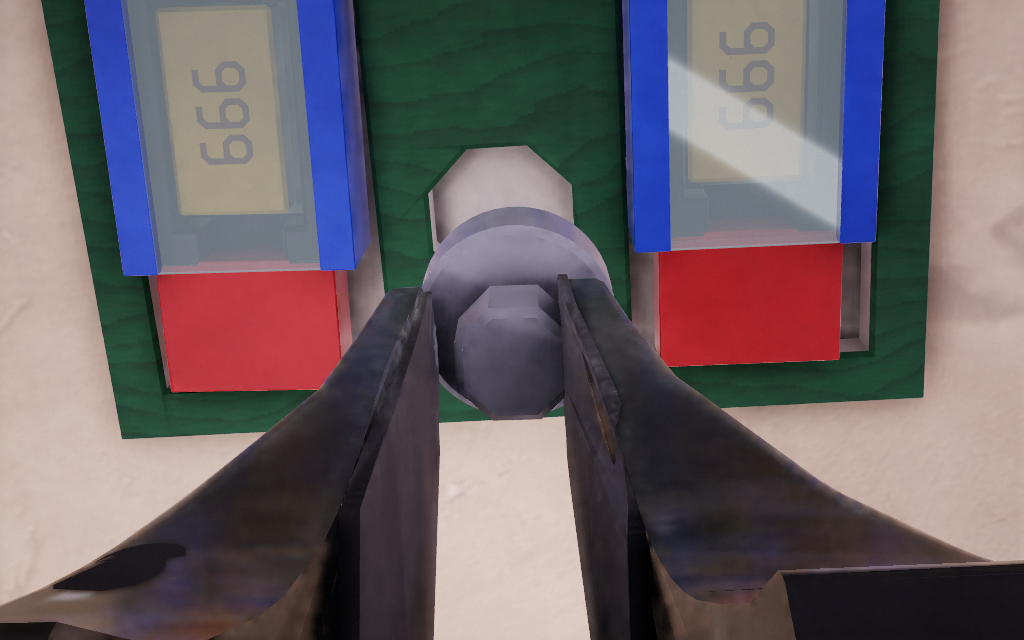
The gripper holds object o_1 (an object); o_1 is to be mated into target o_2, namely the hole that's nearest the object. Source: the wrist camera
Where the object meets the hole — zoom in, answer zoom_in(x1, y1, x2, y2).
zoom_in(180, 0, 640, 460)
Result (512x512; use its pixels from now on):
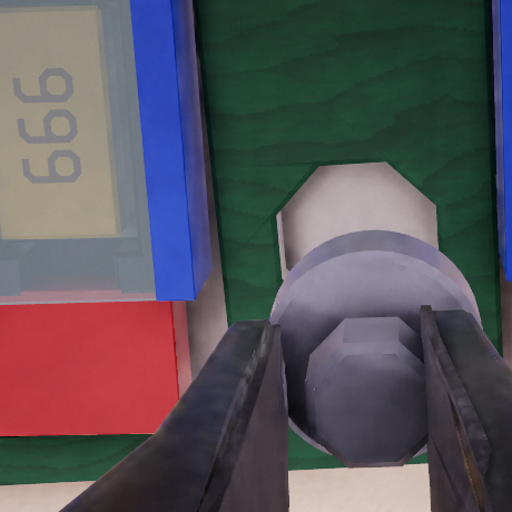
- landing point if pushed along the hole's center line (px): (385, 200)
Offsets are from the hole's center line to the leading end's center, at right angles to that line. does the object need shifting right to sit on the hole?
no
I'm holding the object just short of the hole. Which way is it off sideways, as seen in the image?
Right.
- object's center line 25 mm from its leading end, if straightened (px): (369, 400)
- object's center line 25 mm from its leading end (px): (373, 399)
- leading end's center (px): (375, 330)
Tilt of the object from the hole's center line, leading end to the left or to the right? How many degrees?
left, 1°
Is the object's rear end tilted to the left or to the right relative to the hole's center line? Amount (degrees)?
right, 1°
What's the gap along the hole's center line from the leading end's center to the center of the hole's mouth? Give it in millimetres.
Hard to tell from nearly end-on: probably 65 to 90 mm. A look from the side would settle it.
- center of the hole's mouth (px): (357, 244)
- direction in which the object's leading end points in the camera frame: [0.01, -0.31, 0.95]
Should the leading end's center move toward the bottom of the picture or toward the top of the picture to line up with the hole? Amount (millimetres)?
down, 8 mm
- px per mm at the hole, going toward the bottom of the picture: 5.4
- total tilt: 1°
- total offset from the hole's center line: 10 mm
